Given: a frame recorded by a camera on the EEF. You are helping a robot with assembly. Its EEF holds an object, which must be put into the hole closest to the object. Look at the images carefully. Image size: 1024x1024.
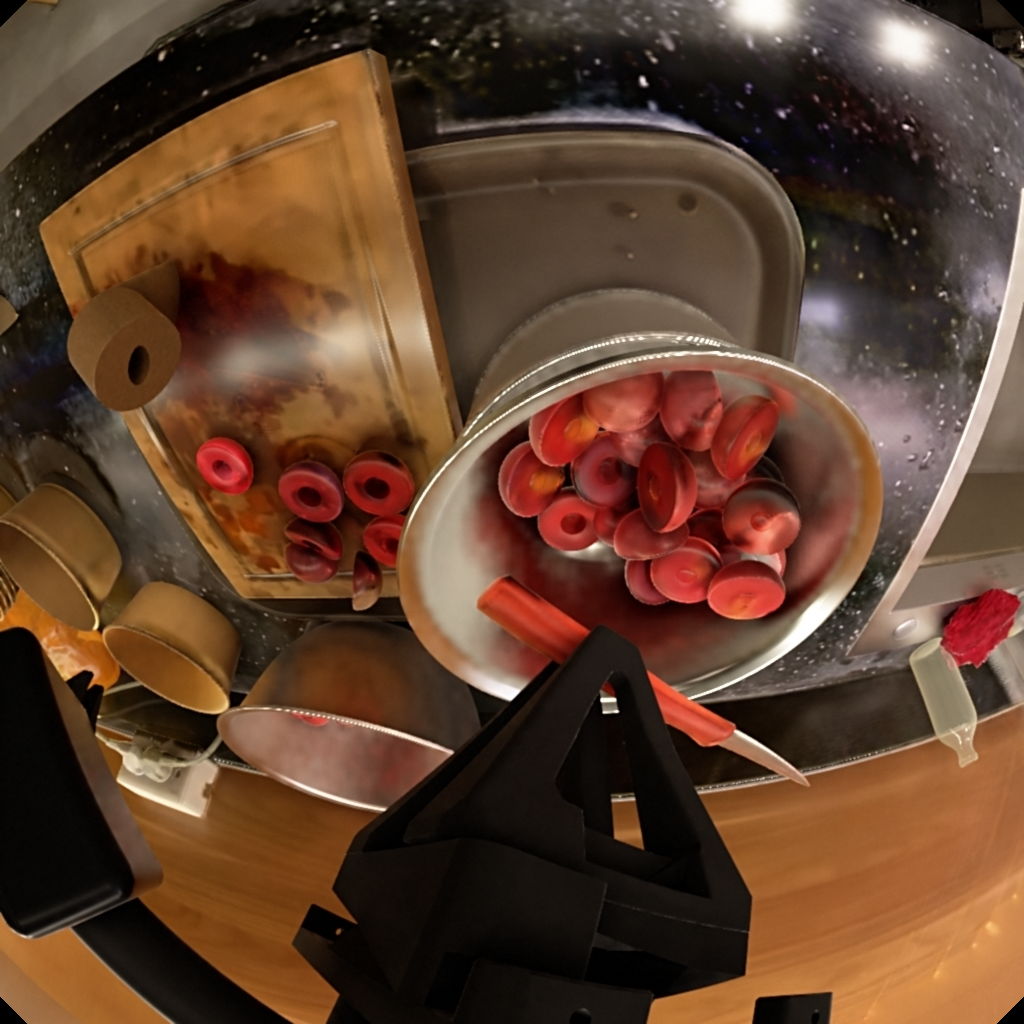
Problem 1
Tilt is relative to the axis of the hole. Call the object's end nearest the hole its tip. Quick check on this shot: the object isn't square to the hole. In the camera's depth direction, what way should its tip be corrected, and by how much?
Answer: Away from the camera, 9.4°

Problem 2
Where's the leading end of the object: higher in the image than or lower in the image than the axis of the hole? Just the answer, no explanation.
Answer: Higher

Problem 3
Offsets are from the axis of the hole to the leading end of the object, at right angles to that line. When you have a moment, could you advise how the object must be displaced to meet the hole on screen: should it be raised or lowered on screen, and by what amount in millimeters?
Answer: Lowered, 17.0 mm

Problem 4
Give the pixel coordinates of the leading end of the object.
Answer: [486, 589]

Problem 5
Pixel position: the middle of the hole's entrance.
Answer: [139, 365]

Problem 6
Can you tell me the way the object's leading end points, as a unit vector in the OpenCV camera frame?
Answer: [-0.81, -0.58, -0.11]

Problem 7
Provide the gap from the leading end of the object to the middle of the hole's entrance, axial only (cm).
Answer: 14.80 cm

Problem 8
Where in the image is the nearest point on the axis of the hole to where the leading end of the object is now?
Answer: [448, 640]

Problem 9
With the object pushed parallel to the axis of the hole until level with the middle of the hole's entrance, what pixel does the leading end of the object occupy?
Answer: [165, 326]

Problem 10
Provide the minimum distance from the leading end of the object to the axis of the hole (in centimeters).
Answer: 1.73 cm
